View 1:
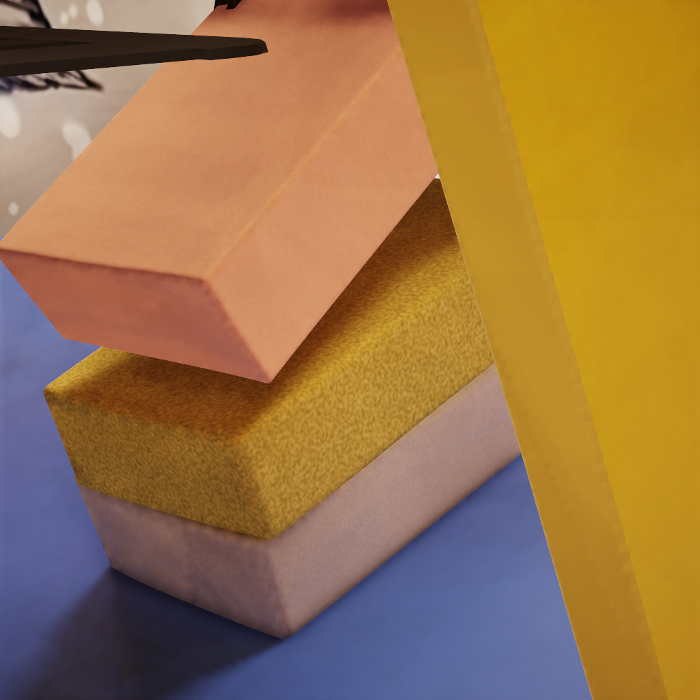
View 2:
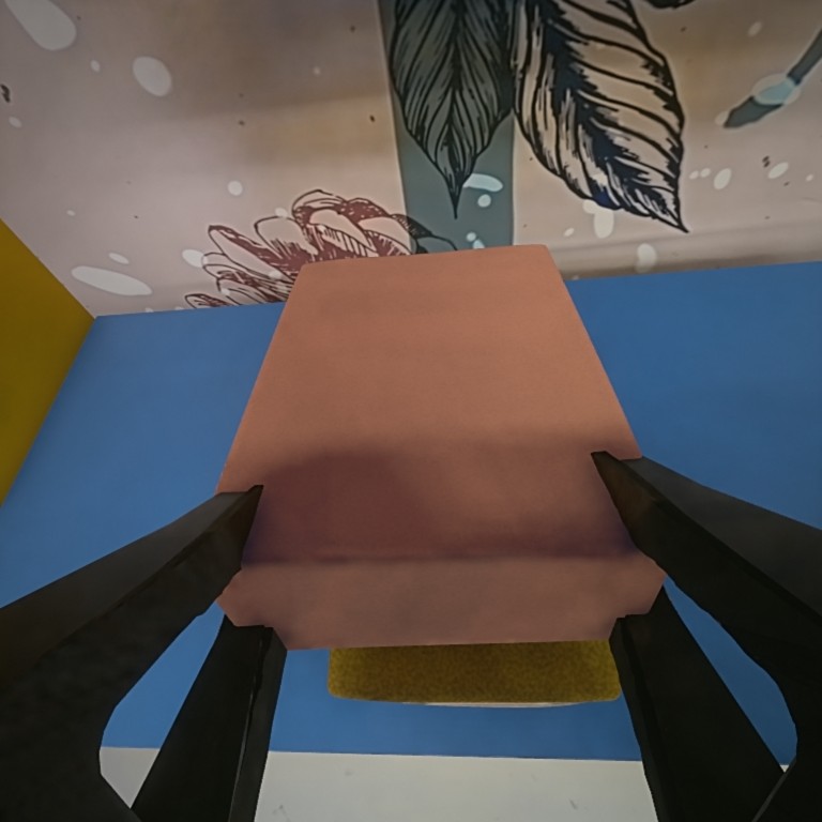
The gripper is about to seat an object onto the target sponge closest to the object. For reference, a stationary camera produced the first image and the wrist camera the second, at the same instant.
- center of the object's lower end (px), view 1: (293, 206)
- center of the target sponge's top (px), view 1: (301, 285)
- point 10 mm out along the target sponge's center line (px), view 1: (288, 246)
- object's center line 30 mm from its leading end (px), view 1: (228, 100)
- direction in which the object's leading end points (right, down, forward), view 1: [0.44, 0.71, 0.56]
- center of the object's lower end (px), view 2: (434, 445)
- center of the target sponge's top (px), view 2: (461, 478)
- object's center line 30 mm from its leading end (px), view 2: (424, 349)
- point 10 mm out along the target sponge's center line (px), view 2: (460, 463)
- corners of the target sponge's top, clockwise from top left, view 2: (355, 340), (548, 323), (632, 700), (333, 707)
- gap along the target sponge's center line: 21 mm
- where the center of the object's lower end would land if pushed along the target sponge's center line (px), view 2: (440, 480)
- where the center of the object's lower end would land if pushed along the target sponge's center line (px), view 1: (320, 288)

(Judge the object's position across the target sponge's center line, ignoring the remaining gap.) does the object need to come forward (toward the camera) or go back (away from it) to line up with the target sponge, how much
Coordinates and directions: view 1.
back, 5 mm

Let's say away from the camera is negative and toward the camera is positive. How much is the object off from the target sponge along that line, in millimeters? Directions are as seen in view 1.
+5 mm

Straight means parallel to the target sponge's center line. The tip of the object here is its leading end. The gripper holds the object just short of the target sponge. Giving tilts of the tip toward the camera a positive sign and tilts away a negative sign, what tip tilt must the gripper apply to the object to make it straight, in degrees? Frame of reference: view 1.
+9°

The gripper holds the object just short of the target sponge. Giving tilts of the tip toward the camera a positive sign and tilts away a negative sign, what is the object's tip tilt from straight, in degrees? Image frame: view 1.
-9°

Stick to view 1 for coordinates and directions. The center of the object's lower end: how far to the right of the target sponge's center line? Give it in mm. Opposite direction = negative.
+4

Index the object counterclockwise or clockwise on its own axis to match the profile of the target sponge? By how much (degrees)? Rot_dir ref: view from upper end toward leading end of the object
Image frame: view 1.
0°

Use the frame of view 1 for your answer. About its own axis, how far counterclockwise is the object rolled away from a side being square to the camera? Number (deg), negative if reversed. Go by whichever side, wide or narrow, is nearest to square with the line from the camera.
+33

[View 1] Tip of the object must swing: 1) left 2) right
1

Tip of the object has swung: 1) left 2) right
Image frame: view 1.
2

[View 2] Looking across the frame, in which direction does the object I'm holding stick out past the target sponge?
To the left.

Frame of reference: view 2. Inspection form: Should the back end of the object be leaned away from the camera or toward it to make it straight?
The back end should be leaned 15° toward the camera.

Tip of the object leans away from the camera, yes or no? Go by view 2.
No
